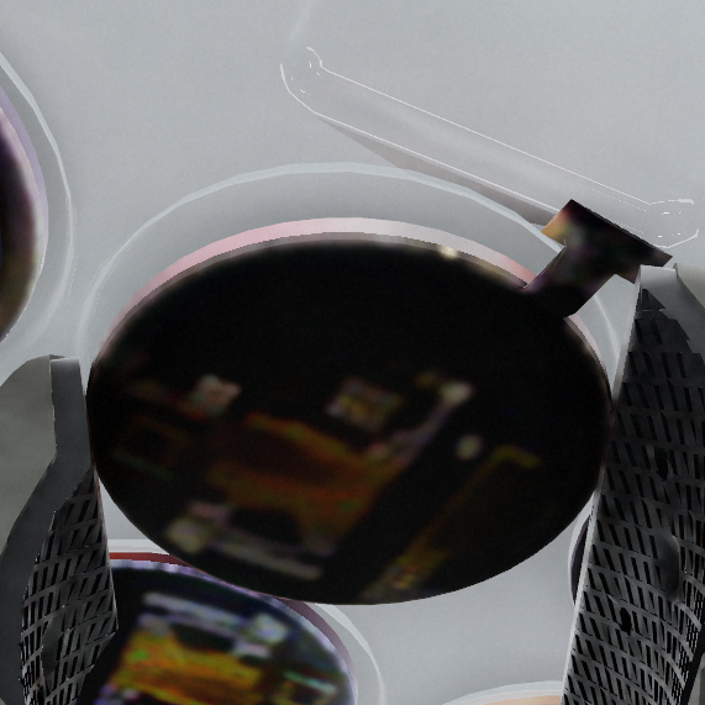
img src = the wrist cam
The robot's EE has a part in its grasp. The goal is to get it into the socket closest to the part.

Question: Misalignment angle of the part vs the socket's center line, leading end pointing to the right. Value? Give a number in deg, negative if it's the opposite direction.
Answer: -3
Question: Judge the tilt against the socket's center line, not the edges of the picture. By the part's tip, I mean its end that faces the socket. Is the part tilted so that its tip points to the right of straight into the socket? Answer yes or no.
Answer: no
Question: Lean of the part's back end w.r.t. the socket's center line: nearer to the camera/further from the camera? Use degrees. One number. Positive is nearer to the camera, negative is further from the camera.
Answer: -1
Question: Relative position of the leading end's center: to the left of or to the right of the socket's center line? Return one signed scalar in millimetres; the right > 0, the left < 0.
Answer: 0
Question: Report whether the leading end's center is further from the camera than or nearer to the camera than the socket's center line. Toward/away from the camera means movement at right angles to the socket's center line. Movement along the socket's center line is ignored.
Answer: Further
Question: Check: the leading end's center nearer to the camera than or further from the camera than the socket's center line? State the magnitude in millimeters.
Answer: 1 mm further
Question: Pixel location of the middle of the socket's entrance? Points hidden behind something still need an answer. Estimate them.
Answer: [348, 395]
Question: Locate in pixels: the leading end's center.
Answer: [348, 421]
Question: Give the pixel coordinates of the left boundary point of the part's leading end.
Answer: [88, 404]
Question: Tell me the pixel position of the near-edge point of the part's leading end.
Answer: [370, 213]
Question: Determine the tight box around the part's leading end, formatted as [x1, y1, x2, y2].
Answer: [88, 213, 609, 582]
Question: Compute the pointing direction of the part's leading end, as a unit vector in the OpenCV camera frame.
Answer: [0.02, -0.72, 0.70]
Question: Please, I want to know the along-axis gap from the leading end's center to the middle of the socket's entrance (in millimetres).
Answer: 2
